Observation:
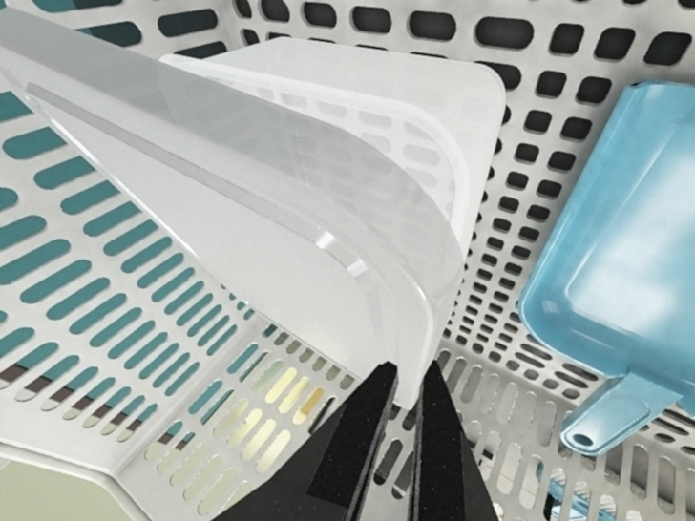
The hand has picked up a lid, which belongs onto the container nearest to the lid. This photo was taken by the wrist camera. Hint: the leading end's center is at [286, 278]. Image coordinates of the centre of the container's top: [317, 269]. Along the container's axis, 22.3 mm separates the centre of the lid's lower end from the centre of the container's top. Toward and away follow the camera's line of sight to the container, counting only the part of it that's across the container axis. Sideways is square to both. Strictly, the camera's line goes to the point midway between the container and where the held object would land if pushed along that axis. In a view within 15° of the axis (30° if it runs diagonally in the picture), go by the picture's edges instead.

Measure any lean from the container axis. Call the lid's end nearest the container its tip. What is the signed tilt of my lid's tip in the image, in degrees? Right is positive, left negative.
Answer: -5°

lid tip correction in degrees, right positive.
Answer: 5

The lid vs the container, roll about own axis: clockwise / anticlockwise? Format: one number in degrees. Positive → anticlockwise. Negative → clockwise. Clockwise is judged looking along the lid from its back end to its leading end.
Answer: -5

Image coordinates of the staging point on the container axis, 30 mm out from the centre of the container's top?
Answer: [281, 308]

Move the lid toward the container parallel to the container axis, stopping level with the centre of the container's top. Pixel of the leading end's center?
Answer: [315, 249]

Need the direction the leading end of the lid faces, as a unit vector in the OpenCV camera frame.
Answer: [0.54, -0.76, 0.35]

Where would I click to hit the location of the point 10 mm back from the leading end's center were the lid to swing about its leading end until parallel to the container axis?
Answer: [271, 293]

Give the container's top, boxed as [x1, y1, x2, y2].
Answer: [135, 46, 488, 399]

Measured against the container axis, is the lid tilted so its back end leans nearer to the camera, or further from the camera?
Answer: further

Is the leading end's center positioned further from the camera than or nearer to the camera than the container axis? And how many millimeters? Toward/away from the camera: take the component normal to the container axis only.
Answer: nearer, 15.8 mm

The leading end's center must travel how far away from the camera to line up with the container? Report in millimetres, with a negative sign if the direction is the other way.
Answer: 15.8

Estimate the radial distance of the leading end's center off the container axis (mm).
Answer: 17.7 mm
